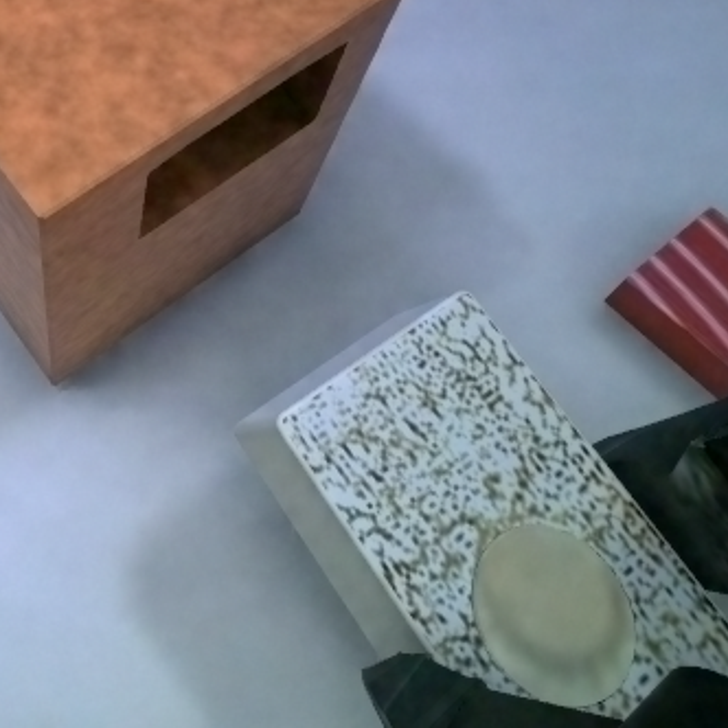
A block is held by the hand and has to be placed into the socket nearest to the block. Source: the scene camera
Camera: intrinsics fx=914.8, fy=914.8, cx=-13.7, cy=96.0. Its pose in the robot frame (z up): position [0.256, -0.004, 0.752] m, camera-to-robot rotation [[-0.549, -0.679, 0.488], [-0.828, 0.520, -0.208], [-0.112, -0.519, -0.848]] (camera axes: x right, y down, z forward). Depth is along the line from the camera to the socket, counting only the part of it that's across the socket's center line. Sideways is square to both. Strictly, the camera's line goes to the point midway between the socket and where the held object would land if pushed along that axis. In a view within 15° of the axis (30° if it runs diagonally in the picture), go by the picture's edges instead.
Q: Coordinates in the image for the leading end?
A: (342, 359)
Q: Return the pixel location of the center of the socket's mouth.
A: (240, 142)
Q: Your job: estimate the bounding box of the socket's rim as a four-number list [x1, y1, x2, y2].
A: [138, 37, 350, 240]
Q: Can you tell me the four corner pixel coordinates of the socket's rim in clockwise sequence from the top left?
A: (148, 170), (350, 37), (315, 120), (138, 240)
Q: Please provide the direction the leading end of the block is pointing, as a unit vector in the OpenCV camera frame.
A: [-0.51, -0.80, 0.32]
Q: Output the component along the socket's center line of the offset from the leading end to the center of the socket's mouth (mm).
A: 30.6 mm
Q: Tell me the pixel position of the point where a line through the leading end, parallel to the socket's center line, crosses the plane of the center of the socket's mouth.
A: (208, 210)
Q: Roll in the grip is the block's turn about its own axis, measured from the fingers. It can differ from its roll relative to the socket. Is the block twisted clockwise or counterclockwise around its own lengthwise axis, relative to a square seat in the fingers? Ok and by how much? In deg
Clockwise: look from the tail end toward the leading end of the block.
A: counterclockwise, 6°
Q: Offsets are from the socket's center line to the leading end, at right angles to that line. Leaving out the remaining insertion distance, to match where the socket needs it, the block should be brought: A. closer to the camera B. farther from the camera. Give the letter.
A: A
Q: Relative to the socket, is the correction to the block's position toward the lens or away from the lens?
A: Toward the lens
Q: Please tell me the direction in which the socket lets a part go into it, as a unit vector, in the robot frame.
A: [1.00, 0.00, 0.00]
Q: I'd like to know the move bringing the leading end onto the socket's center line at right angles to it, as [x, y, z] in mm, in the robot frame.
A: [0.0, -3.8, 19.5]
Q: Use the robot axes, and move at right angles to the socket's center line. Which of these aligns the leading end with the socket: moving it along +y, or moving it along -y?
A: -y
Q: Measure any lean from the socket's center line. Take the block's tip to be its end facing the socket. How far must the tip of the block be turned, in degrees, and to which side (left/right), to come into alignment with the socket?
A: 7 degrees, left
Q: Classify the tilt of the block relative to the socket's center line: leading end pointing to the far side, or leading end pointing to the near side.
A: near side
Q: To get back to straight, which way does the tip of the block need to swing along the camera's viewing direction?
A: Away from the camera
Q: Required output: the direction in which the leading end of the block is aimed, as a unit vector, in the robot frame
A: [0.98, -0.05, 0.20]
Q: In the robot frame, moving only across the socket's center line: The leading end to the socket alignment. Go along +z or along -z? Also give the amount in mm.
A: +z, 19.5 mm
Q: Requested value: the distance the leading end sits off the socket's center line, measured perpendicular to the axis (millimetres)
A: 19.9 mm
